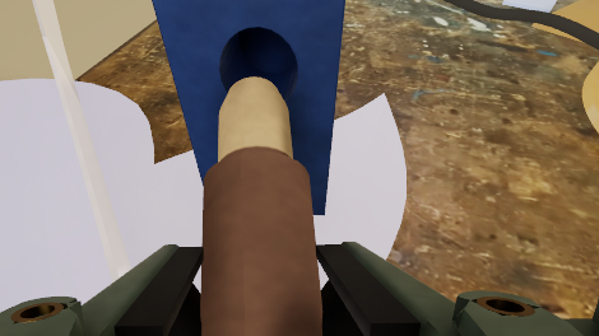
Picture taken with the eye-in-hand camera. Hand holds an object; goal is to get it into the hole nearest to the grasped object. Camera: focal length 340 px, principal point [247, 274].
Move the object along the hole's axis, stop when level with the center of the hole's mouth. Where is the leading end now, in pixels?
[257, 83]
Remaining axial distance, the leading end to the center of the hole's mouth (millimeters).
8.5 mm
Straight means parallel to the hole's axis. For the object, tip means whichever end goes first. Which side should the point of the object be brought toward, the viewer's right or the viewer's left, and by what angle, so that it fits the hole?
The viewer's right, 18°
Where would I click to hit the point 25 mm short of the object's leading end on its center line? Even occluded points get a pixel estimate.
[255, 157]
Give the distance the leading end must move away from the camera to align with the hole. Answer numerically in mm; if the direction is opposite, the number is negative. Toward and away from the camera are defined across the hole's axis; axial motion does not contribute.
-3.4
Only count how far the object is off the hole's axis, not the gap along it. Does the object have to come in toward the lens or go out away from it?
in
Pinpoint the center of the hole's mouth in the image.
[258, 73]
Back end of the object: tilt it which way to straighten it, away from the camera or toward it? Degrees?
Toward the camera, 14°
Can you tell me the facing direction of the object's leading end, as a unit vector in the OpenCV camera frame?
[-0.03, -0.96, 0.27]
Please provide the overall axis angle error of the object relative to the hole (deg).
23 degrees
